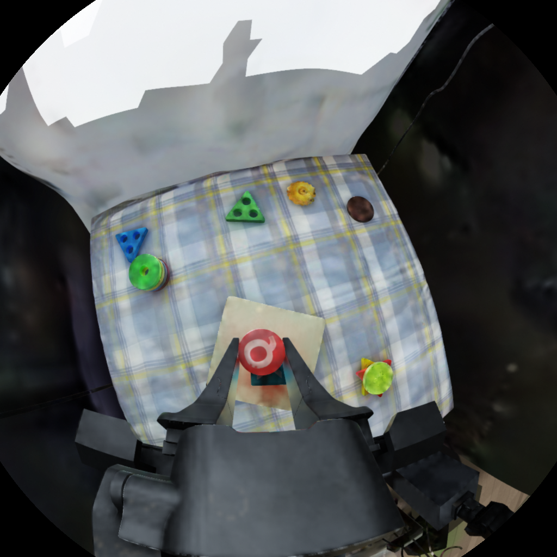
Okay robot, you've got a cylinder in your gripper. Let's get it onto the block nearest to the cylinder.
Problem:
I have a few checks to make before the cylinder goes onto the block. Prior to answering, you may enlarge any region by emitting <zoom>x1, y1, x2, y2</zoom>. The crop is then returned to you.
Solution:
<zoom>210, 290, 340, 420</zoom>
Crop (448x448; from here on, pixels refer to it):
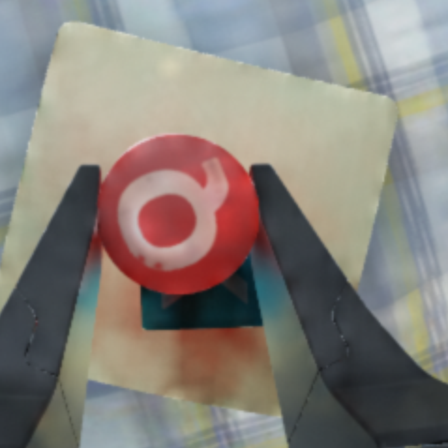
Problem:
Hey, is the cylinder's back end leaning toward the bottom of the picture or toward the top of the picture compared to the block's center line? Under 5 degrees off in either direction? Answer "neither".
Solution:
neither
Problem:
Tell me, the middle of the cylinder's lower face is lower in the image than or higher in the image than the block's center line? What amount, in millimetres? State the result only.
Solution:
higher, 15.7 mm
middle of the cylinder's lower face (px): x=173, y=201
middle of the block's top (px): x=204, y=268
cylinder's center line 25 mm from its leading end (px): x=177, y=213
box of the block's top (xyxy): [137, 202, 269, 331]
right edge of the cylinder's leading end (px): x=241, y=201
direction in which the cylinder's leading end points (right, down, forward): [-0.11, 0.21, 0.97]
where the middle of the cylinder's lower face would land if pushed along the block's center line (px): x=172, y=200
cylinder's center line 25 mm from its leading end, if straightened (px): x=177, y=214
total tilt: 0 degrees
